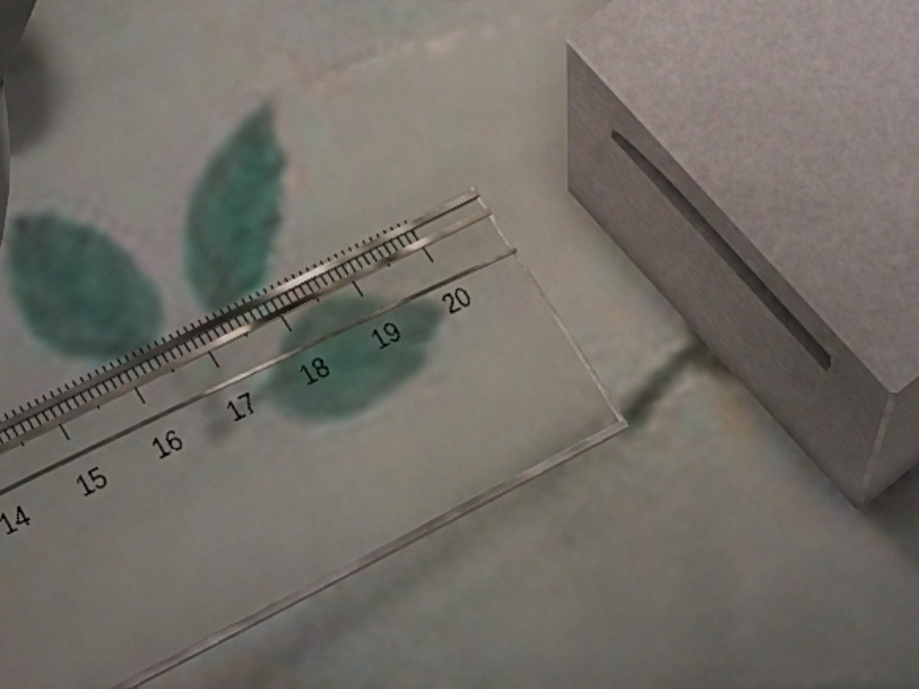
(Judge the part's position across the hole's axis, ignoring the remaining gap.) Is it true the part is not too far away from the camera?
No
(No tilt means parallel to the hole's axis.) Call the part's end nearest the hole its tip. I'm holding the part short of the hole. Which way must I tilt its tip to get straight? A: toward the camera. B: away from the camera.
A
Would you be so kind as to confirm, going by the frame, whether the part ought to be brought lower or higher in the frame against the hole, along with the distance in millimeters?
Lower, 6.9 mm
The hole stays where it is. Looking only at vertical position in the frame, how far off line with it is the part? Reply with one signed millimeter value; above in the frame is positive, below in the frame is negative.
+6.9 mm
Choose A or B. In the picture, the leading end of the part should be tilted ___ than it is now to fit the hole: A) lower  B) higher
B
